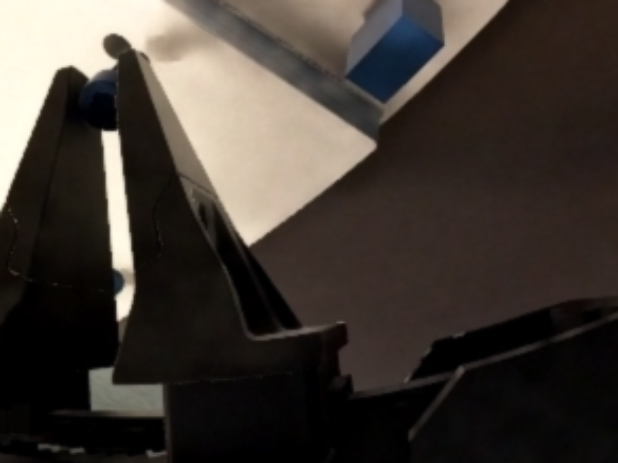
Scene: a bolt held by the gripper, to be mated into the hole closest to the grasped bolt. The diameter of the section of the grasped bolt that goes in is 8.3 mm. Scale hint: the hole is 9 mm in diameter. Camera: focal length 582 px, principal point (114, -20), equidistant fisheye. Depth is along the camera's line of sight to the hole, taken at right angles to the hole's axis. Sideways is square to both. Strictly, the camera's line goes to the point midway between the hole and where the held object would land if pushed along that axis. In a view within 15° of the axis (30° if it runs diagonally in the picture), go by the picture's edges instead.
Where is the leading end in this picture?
(135, 64)
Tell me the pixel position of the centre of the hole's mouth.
(117, 47)
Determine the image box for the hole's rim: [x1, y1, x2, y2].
[102, 34, 131, 60]
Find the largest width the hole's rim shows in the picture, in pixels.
32 px
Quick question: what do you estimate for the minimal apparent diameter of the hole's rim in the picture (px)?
23 px
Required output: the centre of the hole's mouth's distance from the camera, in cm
16.4 cm
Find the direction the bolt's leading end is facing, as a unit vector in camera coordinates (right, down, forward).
[0.28, -0.21, 0.94]
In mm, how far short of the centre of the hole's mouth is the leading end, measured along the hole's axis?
5.8 mm
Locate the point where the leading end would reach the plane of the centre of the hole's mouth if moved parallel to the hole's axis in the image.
(143, 52)
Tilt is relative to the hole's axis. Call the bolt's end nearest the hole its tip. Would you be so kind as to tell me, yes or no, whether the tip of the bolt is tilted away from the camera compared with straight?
Yes
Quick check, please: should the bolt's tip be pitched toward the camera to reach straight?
Yes
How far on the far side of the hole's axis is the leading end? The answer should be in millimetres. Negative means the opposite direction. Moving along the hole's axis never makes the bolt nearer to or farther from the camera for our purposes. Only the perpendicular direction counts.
-4.6
